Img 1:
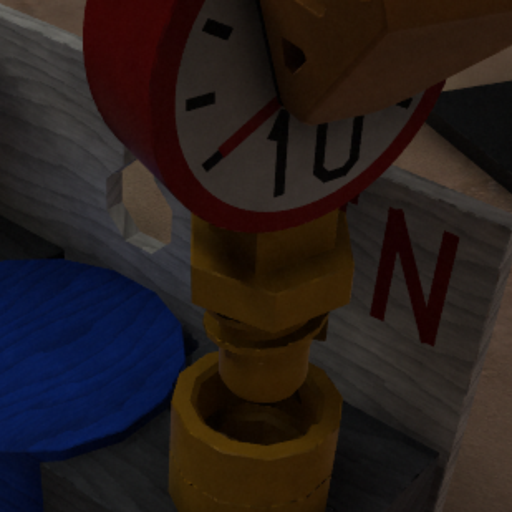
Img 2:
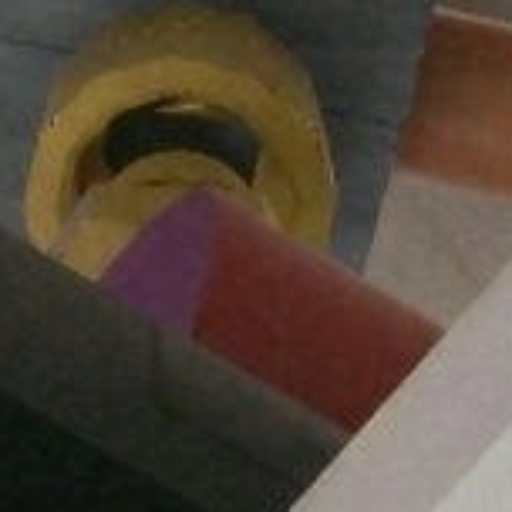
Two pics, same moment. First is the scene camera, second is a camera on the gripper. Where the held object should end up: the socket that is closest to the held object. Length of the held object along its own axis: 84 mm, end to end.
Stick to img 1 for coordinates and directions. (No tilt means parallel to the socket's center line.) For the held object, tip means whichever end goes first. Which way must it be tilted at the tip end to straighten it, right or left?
left
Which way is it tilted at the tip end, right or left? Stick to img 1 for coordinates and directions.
right
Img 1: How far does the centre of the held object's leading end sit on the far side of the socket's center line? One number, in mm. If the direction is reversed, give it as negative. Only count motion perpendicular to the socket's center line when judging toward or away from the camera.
0.4
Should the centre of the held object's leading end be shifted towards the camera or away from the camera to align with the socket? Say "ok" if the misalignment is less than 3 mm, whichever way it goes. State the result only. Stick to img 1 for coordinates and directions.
ok
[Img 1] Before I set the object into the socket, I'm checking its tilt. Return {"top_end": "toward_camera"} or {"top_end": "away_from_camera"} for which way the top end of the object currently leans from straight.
{"top_end": "toward_camera"}
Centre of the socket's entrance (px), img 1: (257, 398)
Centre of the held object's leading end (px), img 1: (262, 376)
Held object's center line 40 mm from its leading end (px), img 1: (274, 174)
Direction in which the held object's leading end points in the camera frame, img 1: [-0.01, 0.71, 0.70]
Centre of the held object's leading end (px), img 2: (179, 218)
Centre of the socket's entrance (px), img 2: (178, 207)
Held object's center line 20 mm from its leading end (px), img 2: (172, 311)
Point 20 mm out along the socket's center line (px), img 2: (173, 281)
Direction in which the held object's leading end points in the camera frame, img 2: [0.10, -0.36, 0.93]
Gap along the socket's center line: 4.7 mm
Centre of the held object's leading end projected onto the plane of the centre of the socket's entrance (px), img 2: (180, 202)
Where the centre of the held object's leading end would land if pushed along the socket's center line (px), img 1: (260, 397)
